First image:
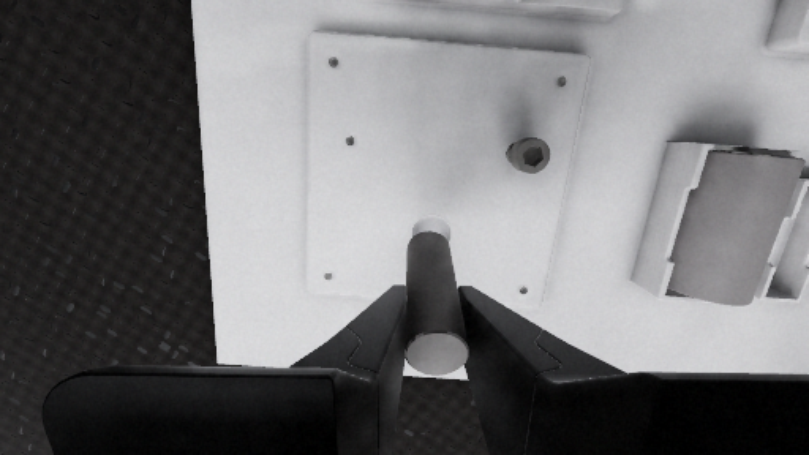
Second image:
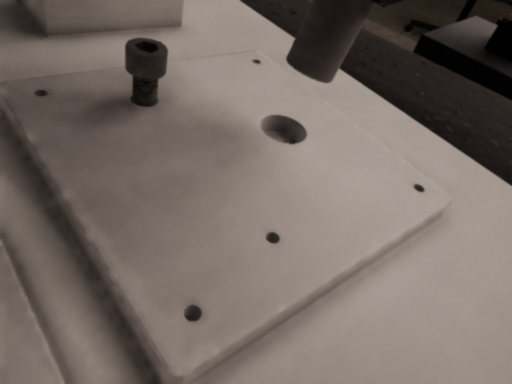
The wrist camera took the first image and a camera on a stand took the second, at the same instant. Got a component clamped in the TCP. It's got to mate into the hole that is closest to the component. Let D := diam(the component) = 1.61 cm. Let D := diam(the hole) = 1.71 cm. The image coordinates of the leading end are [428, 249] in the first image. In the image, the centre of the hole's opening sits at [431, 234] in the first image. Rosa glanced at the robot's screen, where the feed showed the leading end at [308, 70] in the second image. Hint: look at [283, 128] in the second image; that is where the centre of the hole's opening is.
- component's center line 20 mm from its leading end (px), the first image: [431, 282]
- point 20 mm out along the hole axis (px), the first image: [435, 248]
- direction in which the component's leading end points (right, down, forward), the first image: [0.02, -0.48, 0.88]
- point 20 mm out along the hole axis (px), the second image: [299, 78]
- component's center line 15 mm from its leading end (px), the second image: [332, 24]
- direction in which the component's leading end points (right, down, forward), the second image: [-0.40, 0.77, 0.51]
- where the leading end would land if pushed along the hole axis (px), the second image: [287, 134]
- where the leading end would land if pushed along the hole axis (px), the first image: [424, 231]

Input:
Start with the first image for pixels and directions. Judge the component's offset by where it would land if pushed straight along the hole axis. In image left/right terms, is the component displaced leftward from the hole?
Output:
Yes

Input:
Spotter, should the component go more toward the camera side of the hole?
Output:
No

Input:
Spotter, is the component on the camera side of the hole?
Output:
Yes

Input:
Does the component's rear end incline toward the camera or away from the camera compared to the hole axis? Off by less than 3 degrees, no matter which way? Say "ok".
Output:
away

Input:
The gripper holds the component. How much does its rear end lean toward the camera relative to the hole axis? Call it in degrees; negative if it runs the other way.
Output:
-13

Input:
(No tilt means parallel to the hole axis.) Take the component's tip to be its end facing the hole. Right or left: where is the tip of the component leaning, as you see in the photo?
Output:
right

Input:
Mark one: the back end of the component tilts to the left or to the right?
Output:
left
